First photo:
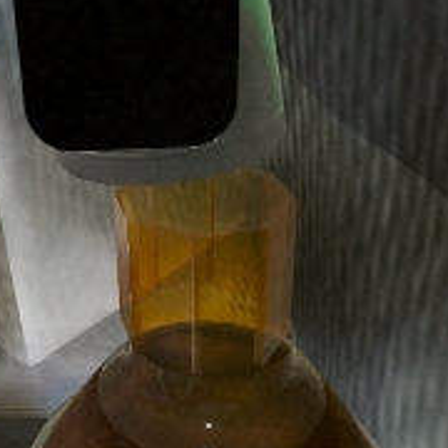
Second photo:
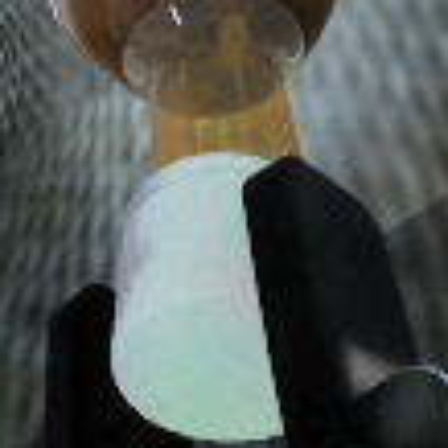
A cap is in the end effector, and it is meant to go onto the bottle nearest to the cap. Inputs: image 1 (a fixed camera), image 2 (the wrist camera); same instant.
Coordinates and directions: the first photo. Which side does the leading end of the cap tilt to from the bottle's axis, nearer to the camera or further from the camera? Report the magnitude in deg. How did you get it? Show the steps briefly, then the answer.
If it were straight, the cap would be seen about 69° from end-on
It's seen about 69° from end-on
Its back end leans 69 - 69 = 0°
Answer: 0 degrees
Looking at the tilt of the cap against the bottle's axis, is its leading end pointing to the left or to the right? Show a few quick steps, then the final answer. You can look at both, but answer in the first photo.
Leading end at (169, 138)
10 mm back along its center line: (158, 66)
If it were straight, that would be at (168, 65)
The difference has a component of 9.8 px to the left
At about 7.8 px/mm, that's 9.8 / 7.8 = 1.3 mm
Its back end leans asin(1.3 / 10) = 7° that way, so its leading end points to the right
Answer: right
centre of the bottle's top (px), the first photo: (203, 194)
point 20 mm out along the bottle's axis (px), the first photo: (203, 53)
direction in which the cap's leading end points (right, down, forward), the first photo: [0.14, 0.88, 0.46]
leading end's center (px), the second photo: (223, 227)
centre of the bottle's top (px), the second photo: (233, 195)
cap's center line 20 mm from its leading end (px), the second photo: (227, 348)
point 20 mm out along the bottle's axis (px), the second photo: (251, 310)
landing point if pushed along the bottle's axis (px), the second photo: (217, 182)
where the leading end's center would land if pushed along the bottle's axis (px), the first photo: (171, 194)
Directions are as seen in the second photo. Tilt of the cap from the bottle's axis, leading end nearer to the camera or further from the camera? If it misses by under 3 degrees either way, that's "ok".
further
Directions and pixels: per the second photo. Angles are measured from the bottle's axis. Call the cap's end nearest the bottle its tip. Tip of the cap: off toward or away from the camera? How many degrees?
Away, 6°
